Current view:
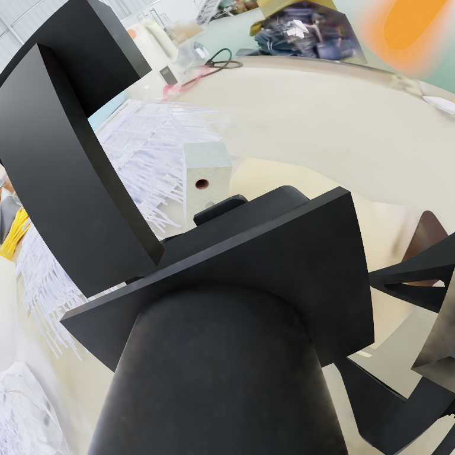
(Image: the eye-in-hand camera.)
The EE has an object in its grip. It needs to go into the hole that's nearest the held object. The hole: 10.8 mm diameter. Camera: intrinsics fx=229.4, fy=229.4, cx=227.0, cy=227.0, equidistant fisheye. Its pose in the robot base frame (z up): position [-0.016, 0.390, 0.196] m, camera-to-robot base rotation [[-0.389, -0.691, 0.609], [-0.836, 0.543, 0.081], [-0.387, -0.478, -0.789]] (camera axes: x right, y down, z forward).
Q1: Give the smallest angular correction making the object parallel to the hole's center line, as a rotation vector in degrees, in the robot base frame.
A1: [1, 3, -13]
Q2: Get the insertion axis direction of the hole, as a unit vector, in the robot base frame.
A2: [0.98, -0.21, 0.00]
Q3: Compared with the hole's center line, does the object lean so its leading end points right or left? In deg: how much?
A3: Hard to tell from this view: probably between 30° left and 7° right. A closer look or another angle would help.
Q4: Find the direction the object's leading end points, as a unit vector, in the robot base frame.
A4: [1.00, 0.01, 0.05]
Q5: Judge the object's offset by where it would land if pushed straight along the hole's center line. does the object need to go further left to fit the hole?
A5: yes
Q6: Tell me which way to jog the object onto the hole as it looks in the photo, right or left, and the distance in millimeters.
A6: Left, 3 millimeters
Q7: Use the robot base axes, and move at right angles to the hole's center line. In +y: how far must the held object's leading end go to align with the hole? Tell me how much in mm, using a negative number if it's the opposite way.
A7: 2
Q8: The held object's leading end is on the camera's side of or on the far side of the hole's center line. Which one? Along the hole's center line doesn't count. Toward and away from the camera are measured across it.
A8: far side
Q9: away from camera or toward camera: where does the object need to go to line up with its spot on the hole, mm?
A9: toward camera, 2 mm
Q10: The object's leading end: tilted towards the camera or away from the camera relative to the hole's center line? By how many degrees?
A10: Can't tell exactly from this view: somewhere between 21° towards and 16° away. I'd look again from closer, or from another side.
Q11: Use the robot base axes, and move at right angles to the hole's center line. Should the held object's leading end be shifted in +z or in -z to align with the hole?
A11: +z
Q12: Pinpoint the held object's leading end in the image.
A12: [209, 205]
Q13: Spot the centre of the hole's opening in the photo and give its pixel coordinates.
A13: [202, 184]
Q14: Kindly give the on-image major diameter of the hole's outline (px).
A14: 13 px
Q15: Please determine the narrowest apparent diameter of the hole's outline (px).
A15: 9 px
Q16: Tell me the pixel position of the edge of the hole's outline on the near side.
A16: [201, 179]
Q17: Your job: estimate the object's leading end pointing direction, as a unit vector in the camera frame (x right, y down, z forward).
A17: [-0.42, -0.71, 0.57]
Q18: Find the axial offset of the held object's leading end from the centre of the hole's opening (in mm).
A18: 23 mm
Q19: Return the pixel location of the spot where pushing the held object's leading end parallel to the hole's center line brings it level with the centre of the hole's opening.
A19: [205, 185]
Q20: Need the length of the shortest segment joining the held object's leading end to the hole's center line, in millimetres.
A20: 3 mm
